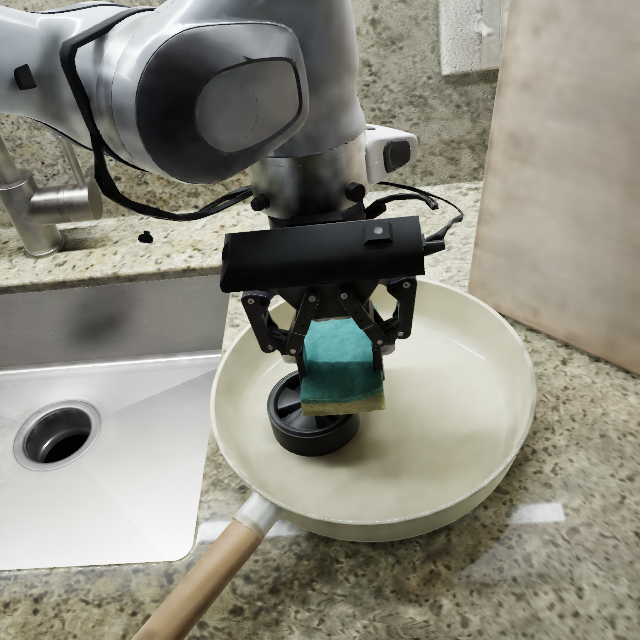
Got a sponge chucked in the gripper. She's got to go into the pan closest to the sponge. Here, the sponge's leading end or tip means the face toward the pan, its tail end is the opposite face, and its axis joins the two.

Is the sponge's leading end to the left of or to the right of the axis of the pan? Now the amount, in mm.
21 mm left
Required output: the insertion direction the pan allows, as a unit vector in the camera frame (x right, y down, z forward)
[0.13, 0.72, 0.68]
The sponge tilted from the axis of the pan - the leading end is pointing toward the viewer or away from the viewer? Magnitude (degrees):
0°
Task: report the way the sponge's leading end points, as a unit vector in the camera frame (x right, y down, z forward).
[0.13, 0.72, 0.68]
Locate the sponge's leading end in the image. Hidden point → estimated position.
(343, 364)
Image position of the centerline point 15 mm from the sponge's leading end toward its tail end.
(341, 353)
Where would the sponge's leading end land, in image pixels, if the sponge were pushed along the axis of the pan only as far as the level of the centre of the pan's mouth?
(343, 366)
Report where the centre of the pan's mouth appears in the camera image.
(368, 379)
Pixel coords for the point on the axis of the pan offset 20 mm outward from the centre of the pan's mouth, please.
(367, 363)
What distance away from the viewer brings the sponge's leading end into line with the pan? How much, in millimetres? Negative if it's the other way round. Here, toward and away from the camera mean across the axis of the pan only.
-19
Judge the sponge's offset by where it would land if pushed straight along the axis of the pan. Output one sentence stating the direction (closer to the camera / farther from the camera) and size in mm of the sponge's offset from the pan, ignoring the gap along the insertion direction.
The sponge is 19 mm farther from the camera.
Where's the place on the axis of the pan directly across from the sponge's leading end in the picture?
(368, 377)
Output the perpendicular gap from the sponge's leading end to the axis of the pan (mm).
28
